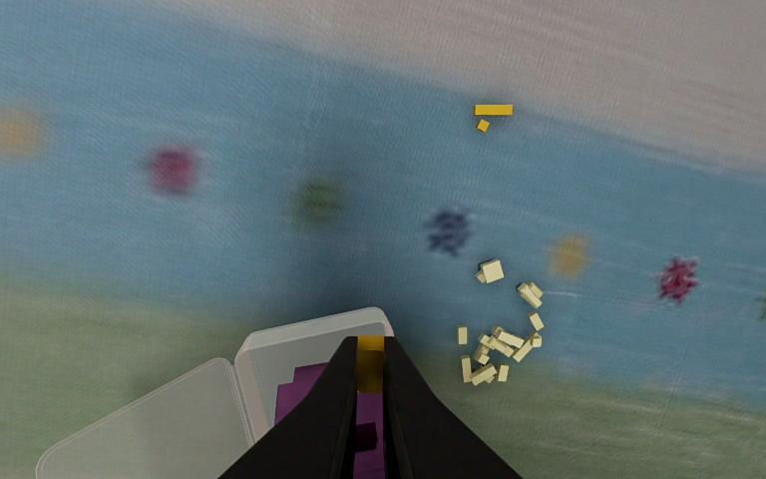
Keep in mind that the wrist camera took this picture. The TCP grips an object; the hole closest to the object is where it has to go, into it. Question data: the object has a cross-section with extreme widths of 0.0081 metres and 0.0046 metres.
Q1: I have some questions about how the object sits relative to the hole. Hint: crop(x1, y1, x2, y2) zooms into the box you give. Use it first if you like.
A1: crop(290, 299, 470, 479)
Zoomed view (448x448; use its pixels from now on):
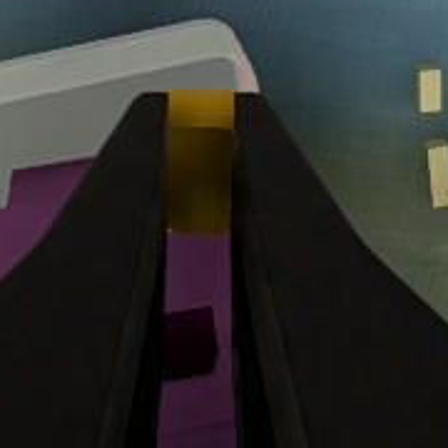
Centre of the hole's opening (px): (164, 346)
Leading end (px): (199, 221)
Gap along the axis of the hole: 23.1 mm
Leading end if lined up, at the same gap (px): (141, 210)
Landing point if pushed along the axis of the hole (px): (217, 358)

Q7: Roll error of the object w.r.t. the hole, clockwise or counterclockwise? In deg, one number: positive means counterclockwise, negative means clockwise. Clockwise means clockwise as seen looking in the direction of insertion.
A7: -8

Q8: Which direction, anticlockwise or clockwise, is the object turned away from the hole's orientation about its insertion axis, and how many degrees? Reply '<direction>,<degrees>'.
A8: clockwise,8

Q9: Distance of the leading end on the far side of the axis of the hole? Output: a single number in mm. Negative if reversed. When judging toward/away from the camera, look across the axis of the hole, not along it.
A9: -3.0

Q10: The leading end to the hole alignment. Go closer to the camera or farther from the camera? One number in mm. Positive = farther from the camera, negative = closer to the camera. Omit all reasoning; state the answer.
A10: 3.0

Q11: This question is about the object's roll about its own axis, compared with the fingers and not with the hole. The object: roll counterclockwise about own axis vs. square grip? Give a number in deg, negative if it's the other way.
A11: -1

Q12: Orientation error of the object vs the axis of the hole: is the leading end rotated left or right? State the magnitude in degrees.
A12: Left, 6°
